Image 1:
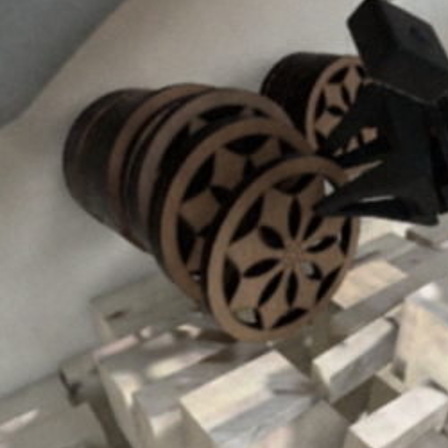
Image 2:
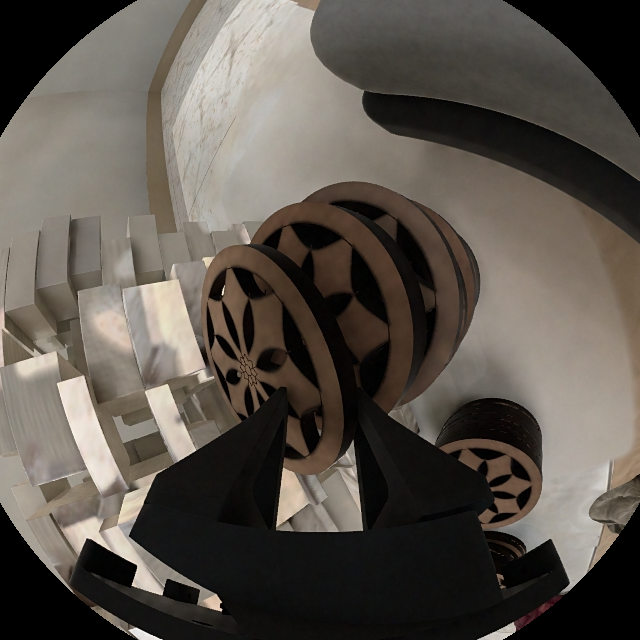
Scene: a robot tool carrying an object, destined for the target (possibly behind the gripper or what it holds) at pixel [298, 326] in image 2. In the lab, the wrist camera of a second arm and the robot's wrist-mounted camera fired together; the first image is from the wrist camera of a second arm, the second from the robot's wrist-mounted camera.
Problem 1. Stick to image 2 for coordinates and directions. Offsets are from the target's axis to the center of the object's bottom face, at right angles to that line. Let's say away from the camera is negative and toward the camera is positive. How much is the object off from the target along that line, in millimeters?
-19.9 mm

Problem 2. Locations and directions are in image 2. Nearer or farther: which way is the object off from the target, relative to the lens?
Farther

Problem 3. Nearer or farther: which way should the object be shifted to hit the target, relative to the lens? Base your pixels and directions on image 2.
Nearer

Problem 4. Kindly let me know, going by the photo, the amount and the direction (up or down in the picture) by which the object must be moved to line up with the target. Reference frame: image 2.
Up, 14.2 mm
